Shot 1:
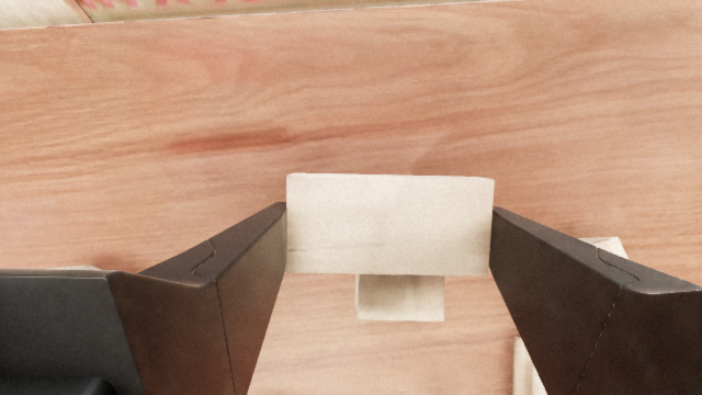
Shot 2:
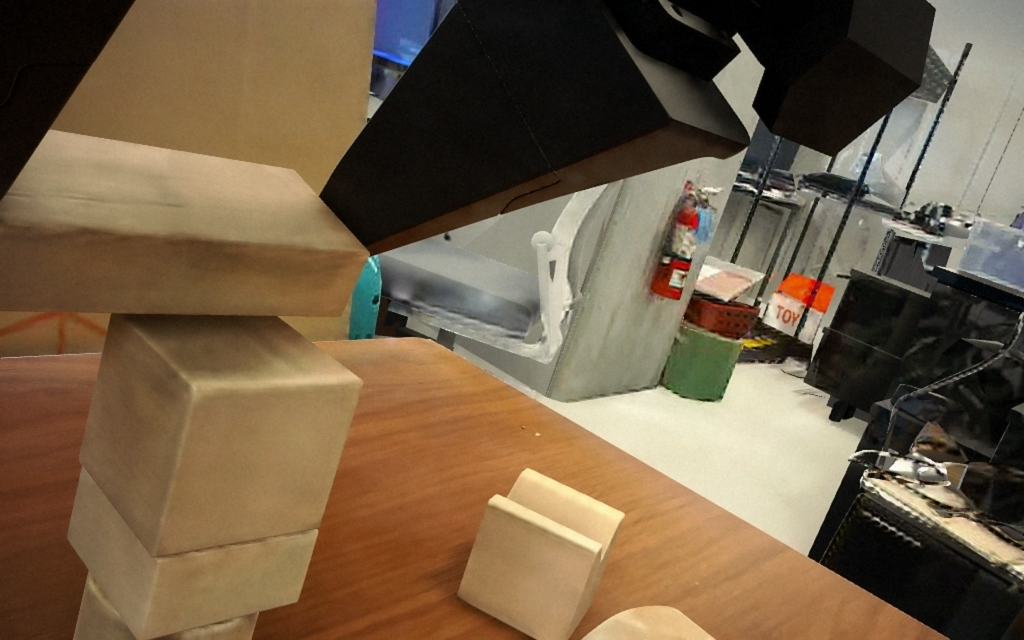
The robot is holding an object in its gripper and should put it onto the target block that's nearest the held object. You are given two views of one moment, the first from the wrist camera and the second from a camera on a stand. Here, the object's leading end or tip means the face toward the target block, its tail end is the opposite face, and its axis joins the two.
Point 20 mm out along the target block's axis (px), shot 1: x=413, y=284
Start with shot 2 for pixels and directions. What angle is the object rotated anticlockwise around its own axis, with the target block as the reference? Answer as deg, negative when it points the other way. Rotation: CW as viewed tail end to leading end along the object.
0
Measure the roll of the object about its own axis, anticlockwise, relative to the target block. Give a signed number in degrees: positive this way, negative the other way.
0
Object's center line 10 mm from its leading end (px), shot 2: x=171, y=212
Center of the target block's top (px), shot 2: x=239, y=343
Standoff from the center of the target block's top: 5.8 mm
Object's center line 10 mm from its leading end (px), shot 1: x=388, y=224
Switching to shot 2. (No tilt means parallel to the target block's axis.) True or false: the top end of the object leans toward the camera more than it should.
True
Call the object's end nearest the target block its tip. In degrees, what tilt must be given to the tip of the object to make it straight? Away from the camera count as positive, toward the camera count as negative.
-12°
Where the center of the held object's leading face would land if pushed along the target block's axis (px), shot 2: x=145, y=295
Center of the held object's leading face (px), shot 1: x=384, y=218
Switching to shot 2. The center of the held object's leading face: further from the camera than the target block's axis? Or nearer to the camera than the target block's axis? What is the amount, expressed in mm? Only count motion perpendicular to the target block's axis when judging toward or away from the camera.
Further, 13.2 mm
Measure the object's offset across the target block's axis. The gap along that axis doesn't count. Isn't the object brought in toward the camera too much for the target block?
No
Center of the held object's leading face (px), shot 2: x=152, y=263
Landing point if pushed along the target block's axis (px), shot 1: x=382, y=219
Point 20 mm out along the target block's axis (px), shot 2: x=270, y=225
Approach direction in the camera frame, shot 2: [-0.31, 0.92, 0.24]
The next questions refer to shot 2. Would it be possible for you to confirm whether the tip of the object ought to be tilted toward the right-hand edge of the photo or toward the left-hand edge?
It ought to be tilted toward the right-hand edge.
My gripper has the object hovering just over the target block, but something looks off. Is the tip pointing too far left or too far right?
Too far left.
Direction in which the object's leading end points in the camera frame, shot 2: [-0.46, 0.80, 0.39]
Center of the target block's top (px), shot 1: x=401, y=277
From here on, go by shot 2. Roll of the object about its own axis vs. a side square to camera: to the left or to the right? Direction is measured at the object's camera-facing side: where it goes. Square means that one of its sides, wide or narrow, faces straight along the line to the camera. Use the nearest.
Right
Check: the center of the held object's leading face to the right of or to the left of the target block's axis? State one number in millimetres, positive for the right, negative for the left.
-15.9
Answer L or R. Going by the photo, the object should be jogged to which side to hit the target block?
R
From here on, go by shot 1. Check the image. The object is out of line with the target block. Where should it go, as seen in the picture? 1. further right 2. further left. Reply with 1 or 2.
1
